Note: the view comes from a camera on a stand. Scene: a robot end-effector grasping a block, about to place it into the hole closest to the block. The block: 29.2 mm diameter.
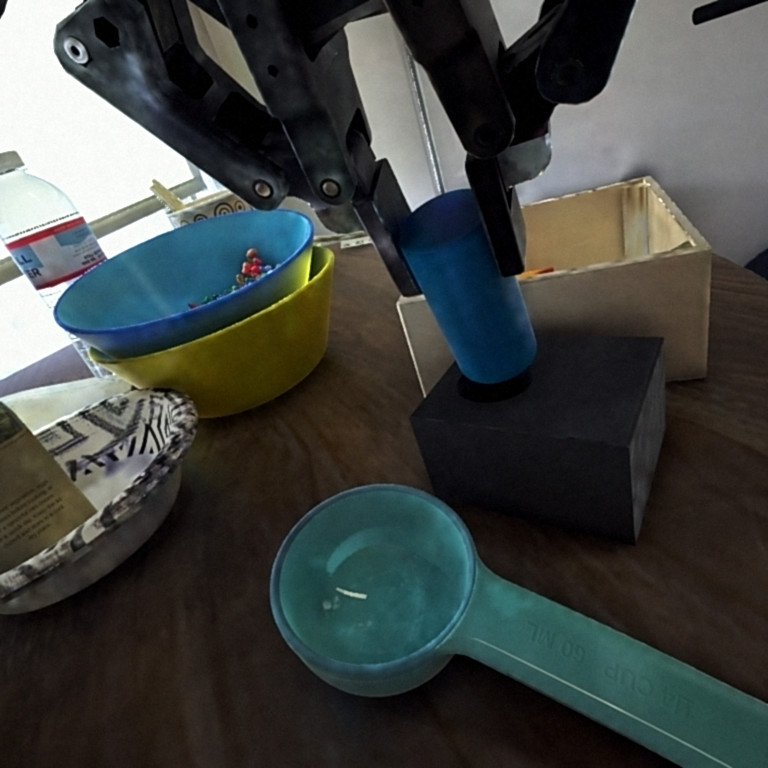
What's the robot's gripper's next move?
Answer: Tilt the block's upper end 7 degrees right and 16 degrees farther from the camera, pivoting on its bottom. Move the block 3 mm left and 3 mm farther from the camera. Then slide it straight in.

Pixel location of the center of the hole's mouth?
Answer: (494, 379)

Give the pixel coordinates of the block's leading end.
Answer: (496, 353)

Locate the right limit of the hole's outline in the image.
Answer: (533, 371)

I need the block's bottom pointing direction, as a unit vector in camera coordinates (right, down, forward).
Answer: [0.42, 0.61, 0.67]

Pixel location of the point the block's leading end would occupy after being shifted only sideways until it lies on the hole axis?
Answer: (488, 351)

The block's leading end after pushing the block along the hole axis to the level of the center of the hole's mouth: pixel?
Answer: (502, 382)

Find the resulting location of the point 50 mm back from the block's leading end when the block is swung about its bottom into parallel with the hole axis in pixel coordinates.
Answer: (468, 220)
